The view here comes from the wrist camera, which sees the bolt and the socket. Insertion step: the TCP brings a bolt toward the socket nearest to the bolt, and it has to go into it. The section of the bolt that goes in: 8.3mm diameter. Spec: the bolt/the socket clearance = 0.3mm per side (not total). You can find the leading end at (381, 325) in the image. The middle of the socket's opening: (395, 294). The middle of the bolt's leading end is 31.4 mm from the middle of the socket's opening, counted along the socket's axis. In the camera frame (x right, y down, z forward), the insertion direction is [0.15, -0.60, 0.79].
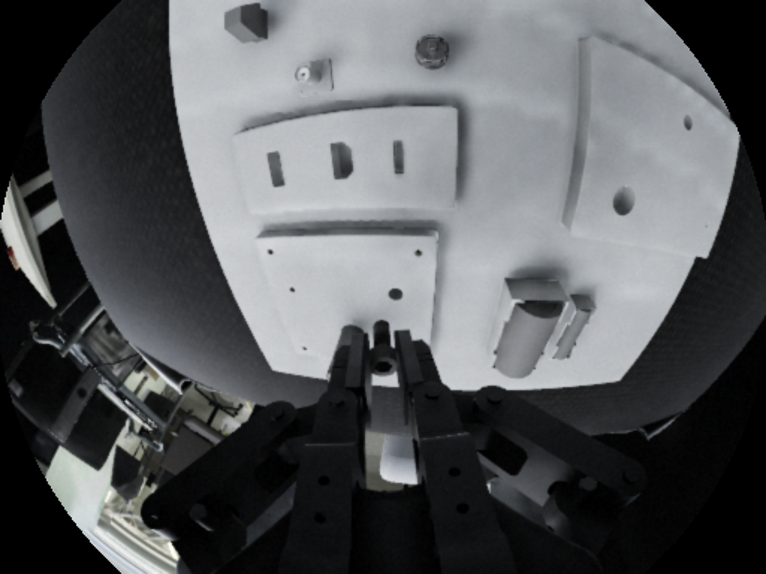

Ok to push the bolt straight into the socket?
Not yet. Tilt the bolt's back end 10 degrees left and 8 degrees to the far side, pivoting on its leading end. Move the bolt 5 mm right and 3 mm to the far side. Then slide it straight in.
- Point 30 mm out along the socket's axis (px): (389, 330)
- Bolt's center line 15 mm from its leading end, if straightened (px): (376, 348)
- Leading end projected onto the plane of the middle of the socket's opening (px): (389, 288)
